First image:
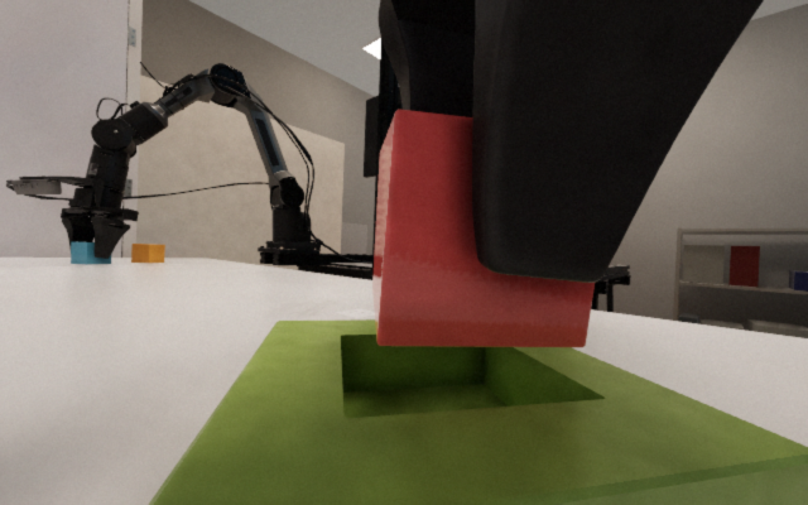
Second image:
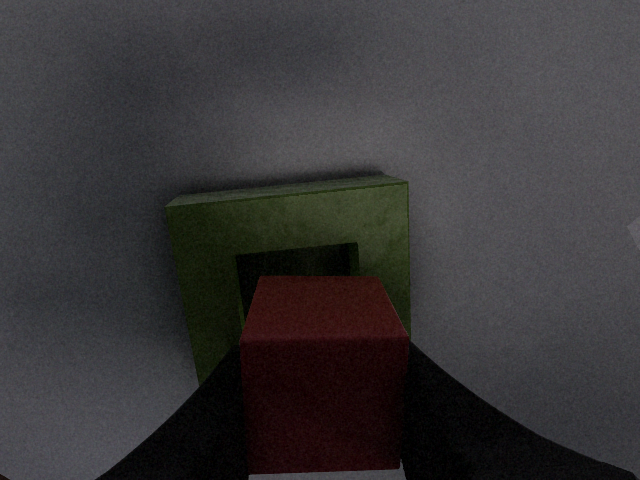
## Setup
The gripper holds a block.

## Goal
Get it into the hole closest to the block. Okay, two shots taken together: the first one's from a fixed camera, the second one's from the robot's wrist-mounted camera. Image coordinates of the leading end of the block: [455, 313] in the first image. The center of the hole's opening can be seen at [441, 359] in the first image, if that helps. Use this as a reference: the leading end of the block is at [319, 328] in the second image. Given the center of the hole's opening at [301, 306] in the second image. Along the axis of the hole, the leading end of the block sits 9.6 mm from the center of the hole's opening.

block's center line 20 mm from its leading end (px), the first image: [462, 231]
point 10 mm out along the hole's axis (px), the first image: [443, 315]
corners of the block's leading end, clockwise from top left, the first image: [369, 290], [498, 293], [586, 348], [377, 348]
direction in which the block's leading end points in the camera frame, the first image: [-0.07, 0.99, 0.13]
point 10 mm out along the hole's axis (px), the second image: [304, 318]
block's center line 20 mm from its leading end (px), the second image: [321, 362]
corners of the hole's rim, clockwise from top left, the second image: [230, 255], [357, 240], [363, 350], [247, 369]
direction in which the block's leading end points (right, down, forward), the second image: [-0.04, -0.27, 0.96]
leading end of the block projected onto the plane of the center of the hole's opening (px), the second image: [315, 316]
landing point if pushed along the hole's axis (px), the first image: [453, 352]
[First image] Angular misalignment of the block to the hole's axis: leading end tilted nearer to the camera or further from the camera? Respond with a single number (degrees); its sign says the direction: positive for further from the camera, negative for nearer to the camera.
7
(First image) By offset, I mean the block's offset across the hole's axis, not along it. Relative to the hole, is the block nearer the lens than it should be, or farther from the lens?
Farther
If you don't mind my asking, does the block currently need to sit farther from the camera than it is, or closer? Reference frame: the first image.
closer
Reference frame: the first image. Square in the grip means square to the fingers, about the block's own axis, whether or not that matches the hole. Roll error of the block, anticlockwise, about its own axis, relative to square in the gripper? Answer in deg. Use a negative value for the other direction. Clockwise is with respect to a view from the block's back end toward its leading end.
-3
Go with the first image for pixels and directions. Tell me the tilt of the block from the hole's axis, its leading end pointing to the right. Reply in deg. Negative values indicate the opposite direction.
-3
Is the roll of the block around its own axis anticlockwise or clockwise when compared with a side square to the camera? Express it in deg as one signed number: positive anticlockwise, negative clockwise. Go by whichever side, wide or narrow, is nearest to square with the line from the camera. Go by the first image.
18
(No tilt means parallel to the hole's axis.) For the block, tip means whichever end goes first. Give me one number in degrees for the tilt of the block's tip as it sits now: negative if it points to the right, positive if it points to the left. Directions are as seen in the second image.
-7°
